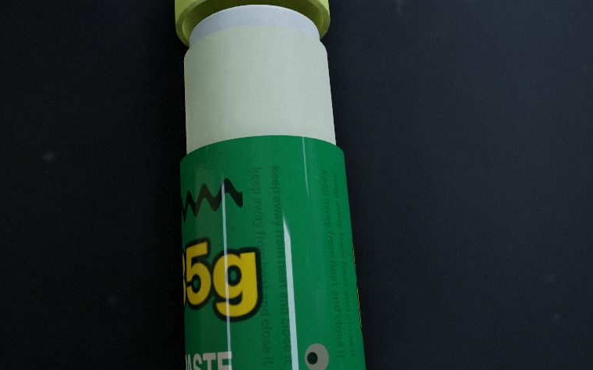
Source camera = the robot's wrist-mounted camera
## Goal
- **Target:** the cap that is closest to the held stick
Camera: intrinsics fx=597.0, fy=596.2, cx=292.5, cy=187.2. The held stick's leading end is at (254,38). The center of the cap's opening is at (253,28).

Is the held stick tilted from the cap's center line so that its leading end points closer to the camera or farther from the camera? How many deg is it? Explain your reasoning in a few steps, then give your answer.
If it were straight, the held stick would be seen about 62° from end-on
It's seen about 61° from end-on
Its back end leans 62 - 61 = 1° closer to the camera, so its leading end points farther from the camera
=> 1 degree farther

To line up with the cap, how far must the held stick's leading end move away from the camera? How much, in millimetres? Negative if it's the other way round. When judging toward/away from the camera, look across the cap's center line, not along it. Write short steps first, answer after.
Leading end at (254,38), cap at (253,28)
Gap along the axis ≈ 3.1 mm
Pushed straight in, it lands at (253,23)
Its miss has a component of 5.2 px closer to the camera
Scale that way ≈ 2.55 px/mm
Offset = 5.2 / 2.55 = 2.0 mm
=> 2.0
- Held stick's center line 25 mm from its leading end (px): (262,162)
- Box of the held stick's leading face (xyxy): [189, 2, 318, 67]
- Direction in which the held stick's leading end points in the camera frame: [-0.07, -0.96, 0.25]
